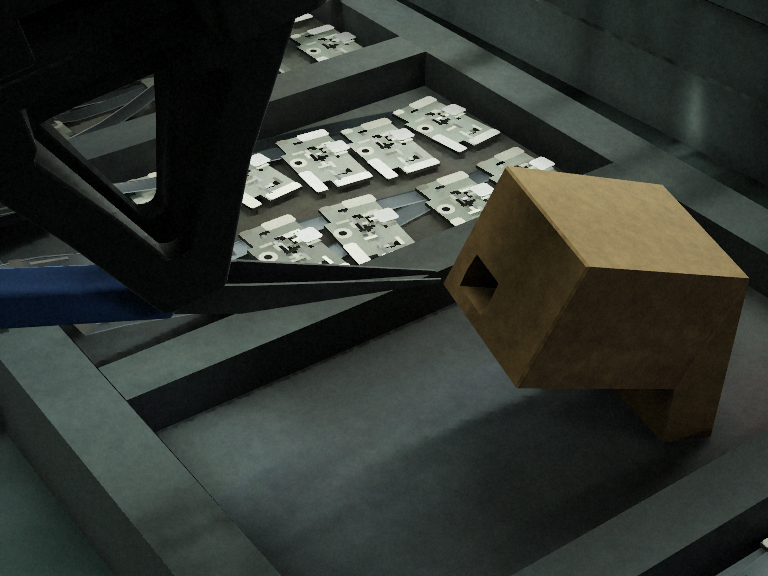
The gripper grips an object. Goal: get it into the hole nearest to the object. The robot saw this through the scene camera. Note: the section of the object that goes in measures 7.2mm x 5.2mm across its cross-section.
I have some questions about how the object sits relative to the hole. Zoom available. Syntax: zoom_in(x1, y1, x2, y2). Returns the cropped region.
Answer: zoom_in(300, 190, 520, 410)
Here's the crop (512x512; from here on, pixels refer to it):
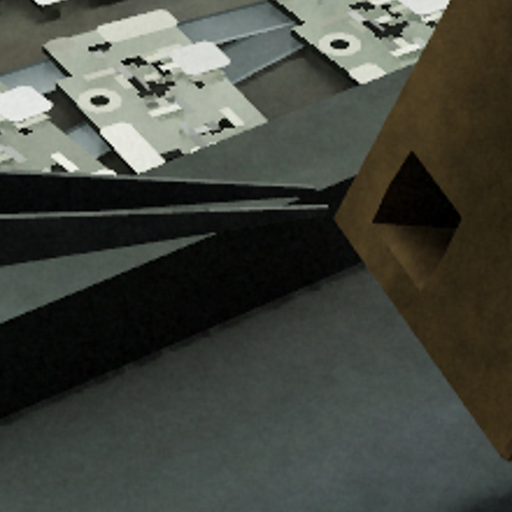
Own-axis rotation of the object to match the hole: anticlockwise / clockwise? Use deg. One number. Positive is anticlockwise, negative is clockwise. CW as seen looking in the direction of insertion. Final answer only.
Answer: 1
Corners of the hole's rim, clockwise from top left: [409, 147], [463, 219], [422, 294], [370, 220]
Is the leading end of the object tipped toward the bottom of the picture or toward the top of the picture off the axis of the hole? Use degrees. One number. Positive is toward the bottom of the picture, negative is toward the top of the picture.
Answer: -5
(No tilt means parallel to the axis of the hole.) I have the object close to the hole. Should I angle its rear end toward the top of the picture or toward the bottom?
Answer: Top
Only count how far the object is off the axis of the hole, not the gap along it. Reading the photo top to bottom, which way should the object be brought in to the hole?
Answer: Toward the bottom
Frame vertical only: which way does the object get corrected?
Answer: Toward the bottom
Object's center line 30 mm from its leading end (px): [53, 213]
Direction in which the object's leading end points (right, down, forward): [0.86, -0.05, 0.51]
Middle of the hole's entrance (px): [416, 220]
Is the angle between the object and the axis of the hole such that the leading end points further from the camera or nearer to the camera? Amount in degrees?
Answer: Nearer, 4°
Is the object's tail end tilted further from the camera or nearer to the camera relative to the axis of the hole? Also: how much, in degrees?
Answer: Further, 4°
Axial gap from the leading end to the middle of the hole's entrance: 1.26 cm
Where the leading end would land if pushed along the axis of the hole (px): [420, 206]
